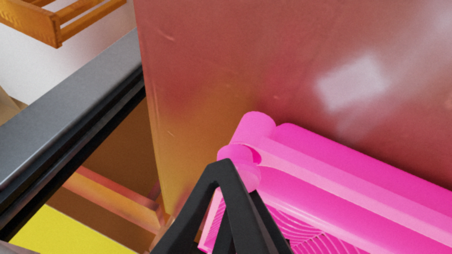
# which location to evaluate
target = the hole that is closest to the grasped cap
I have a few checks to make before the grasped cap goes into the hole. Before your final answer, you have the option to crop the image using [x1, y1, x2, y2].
[190, 100, 290, 200]
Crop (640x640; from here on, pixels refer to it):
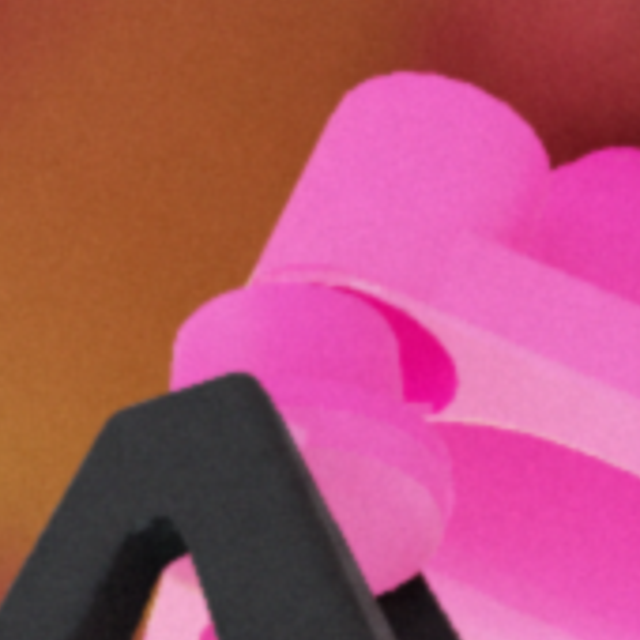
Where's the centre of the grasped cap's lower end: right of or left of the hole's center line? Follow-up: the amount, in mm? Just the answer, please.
left, 6 mm
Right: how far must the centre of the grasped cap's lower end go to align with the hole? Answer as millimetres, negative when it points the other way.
6
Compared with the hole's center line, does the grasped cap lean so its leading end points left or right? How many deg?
left, 21°
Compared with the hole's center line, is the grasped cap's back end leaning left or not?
no
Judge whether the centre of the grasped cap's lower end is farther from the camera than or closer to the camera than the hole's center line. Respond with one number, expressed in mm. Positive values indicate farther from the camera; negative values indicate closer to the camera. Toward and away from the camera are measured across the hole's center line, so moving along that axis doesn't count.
-14
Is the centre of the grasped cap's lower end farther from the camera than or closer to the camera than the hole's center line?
closer
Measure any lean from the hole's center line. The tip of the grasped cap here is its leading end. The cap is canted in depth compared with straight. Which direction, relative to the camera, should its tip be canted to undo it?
Toward the camera
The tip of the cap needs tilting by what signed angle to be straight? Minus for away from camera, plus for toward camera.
+10°
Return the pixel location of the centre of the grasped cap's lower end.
(285, 355)
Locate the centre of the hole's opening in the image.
(353, 354)
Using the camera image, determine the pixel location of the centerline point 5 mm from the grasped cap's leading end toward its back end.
(286, 397)
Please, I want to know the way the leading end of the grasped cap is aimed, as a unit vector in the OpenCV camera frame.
[0.01, -0.70, 0.71]
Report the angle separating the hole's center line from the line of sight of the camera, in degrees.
58°
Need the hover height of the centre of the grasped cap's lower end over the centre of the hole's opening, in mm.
12 mm
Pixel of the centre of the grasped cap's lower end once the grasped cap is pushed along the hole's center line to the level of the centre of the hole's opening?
(328, 263)
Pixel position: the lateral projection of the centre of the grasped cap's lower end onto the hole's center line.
(314, 444)
